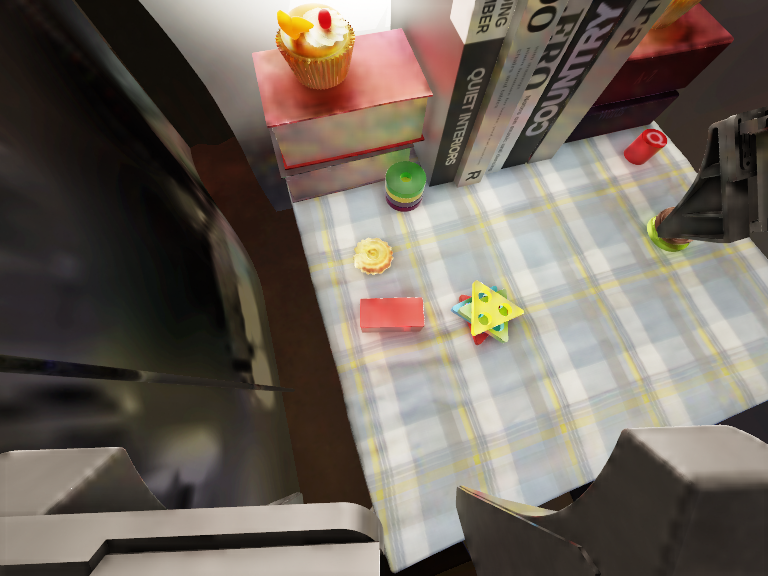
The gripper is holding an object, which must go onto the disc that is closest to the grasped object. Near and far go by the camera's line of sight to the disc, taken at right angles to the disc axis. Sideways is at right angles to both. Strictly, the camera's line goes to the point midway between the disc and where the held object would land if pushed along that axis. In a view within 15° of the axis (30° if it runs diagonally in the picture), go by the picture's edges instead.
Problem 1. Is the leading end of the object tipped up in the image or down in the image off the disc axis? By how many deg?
up, 8°

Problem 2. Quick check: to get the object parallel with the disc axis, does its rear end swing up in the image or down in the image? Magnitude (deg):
up, 8°

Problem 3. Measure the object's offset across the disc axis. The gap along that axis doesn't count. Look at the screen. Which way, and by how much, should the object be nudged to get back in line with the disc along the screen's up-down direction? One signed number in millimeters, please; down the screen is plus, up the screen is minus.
+2.4 mm

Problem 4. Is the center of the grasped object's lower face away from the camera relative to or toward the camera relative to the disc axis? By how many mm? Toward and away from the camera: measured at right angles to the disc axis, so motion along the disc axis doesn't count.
away, 1.9 mm

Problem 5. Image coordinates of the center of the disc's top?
(670, 231)

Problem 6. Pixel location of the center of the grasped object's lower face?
(674, 226)

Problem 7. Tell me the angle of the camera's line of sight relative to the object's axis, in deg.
51°

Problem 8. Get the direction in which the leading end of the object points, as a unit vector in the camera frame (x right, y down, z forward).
[-0.04, 0.19, 0.98]

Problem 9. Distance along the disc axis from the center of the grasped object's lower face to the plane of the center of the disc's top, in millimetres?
4.5 mm

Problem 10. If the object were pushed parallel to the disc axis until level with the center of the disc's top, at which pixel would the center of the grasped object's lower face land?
(670, 228)
